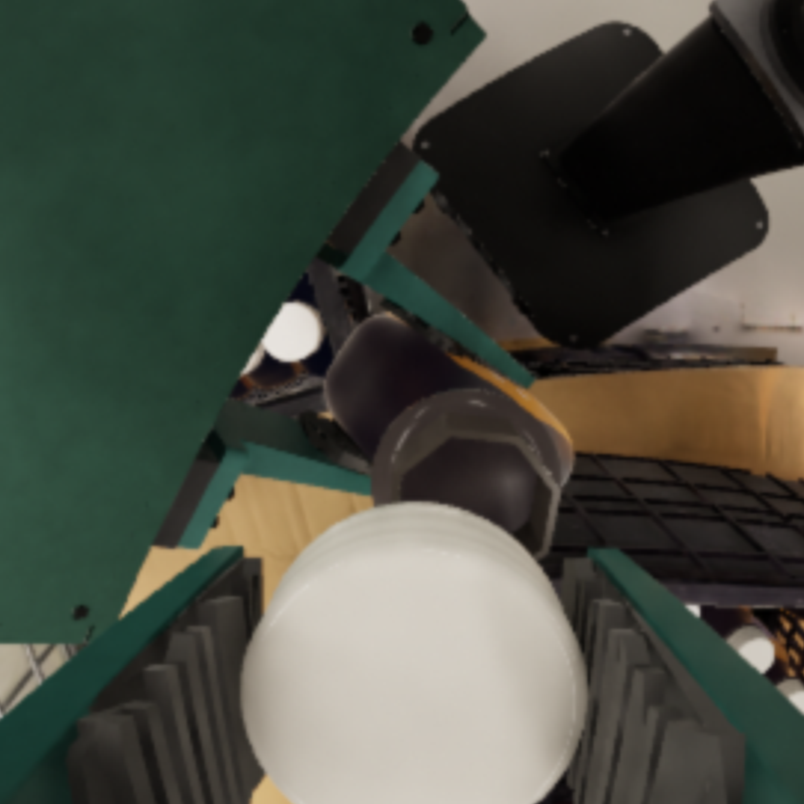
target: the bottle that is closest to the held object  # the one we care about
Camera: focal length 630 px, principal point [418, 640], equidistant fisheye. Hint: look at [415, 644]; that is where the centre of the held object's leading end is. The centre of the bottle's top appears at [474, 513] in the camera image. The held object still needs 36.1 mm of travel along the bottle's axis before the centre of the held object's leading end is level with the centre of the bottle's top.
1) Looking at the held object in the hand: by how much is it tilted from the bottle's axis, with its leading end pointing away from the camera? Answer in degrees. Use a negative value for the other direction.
7
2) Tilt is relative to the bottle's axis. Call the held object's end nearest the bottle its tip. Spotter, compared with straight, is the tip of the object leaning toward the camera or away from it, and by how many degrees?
Away from the camera, 7°
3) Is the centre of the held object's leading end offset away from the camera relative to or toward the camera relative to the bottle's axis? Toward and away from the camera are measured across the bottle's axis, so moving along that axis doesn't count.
Away
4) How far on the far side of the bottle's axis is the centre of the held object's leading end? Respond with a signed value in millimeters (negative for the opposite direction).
4
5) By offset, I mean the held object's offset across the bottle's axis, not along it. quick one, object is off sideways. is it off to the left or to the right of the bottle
to the left
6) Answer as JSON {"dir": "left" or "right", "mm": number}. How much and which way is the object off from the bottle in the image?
{"dir": "left", "mm": 10}
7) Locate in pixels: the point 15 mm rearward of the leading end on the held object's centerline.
[414, 701]
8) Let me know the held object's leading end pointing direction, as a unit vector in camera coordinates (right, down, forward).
[0.00, -0.40, 0.92]
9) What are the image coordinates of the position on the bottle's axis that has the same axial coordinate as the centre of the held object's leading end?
[494, 610]
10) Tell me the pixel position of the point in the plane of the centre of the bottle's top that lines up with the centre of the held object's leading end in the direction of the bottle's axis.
[418, 539]
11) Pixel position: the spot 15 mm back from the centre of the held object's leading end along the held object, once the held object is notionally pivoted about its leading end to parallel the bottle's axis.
[412, 716]
